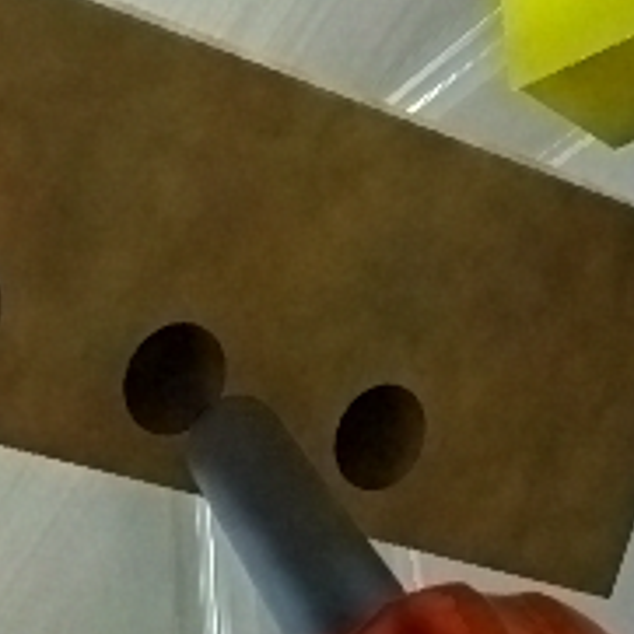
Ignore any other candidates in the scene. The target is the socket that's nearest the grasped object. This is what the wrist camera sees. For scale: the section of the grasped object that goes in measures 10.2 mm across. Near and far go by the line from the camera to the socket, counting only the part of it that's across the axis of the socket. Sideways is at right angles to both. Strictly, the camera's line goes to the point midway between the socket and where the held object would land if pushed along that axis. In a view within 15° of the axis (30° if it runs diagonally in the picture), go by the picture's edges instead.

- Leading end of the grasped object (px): (232, 442)
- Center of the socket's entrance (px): (175, 379)
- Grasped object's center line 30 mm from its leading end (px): (338, 605)
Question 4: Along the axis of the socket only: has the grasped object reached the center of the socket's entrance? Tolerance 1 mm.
No
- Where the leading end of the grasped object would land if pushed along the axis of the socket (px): (160, 373)
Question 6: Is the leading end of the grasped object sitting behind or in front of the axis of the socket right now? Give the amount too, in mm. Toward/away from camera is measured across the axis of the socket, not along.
In front, 2 mm
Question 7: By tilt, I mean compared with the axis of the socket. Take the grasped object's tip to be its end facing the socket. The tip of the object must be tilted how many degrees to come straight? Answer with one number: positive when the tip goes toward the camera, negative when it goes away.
+9.4°
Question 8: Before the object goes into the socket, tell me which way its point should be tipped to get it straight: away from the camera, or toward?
Toward
